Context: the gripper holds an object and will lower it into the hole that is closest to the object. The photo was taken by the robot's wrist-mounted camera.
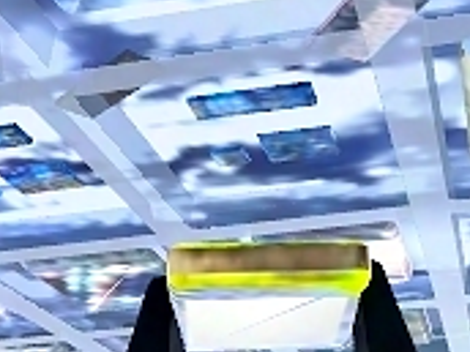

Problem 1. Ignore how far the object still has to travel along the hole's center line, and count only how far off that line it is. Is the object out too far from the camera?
Yes
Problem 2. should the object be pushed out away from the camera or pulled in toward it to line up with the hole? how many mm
pulled in toward the camera, 8 mm
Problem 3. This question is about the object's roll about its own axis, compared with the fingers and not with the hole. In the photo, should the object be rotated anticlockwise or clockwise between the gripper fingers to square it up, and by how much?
It should be rotated 3° anticlockwise between the fingers.
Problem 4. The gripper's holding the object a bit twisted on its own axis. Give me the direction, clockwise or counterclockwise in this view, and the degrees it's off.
Clockwise, 3°
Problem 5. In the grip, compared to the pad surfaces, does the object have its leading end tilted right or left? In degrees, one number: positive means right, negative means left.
0
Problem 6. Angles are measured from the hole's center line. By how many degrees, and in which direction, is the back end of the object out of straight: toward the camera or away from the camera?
2°, toward the camera
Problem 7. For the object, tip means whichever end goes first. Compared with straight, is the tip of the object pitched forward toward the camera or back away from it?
The tip is pitched back away from the camera.
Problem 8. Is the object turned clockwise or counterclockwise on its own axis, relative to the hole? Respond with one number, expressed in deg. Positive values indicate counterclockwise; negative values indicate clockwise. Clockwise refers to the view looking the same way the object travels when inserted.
-15
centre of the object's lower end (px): [265, 283]
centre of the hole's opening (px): [263, 158]
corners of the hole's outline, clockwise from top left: [72, 96], [369, 54], [410, 205], [190, 230]
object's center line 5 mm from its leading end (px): [267, 316]
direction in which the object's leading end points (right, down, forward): [-0.05, -0.93, 0.37]
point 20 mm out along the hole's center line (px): [267, 293]
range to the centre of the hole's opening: 13.8 cm
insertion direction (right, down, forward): [-0.04, -0.94, 0.34]
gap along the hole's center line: 16 mm
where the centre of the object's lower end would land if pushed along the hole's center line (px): [263, 182]
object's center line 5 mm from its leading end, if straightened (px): [266, 316]
